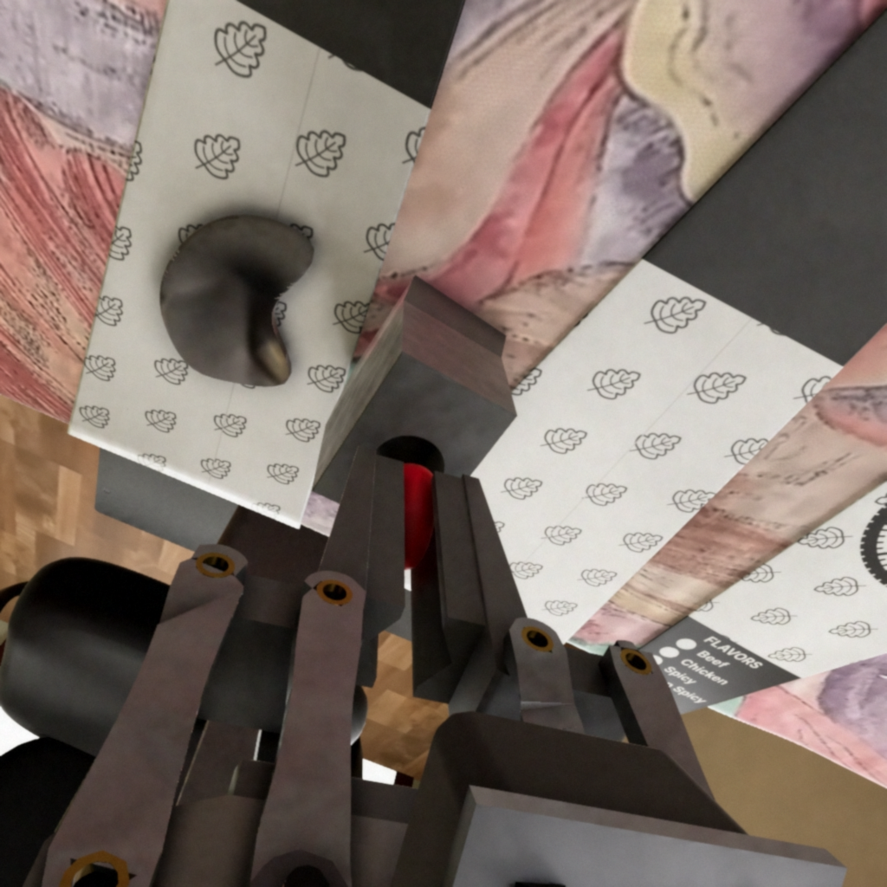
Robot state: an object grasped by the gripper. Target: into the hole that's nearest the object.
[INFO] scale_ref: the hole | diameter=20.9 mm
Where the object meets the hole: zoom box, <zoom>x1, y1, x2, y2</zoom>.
<zoom>290, 360, 540, 610</zoom>
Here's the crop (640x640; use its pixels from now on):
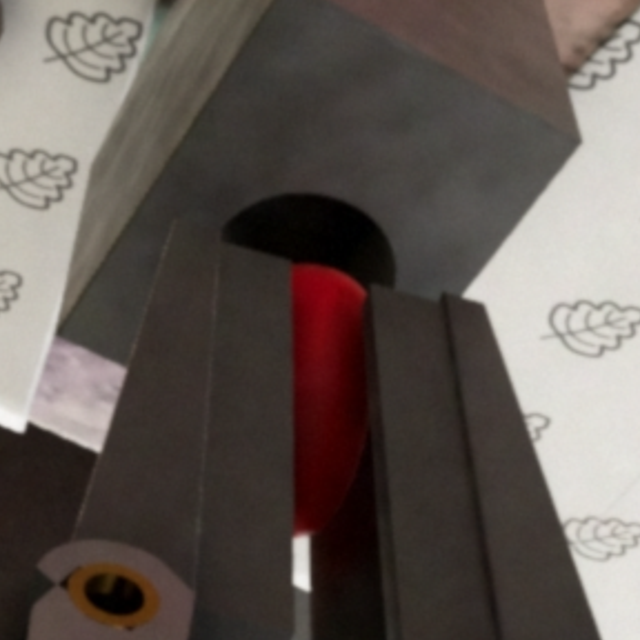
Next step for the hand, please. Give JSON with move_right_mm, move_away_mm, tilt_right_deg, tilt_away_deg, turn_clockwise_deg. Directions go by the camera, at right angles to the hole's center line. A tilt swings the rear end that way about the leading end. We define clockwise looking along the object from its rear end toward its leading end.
{"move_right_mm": -0.4, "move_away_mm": 0.6, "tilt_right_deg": 1, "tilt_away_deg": 0, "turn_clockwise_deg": 0}
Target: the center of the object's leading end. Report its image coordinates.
[305, 322]
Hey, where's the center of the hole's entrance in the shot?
[301, 273]
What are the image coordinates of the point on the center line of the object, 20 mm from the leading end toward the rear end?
[300, 442]
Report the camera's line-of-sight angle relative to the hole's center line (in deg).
33
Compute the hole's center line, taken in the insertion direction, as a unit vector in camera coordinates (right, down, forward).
[-0.04, -0.52, 0.85]
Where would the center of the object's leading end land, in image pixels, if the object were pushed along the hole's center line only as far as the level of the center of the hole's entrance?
[305, 269]
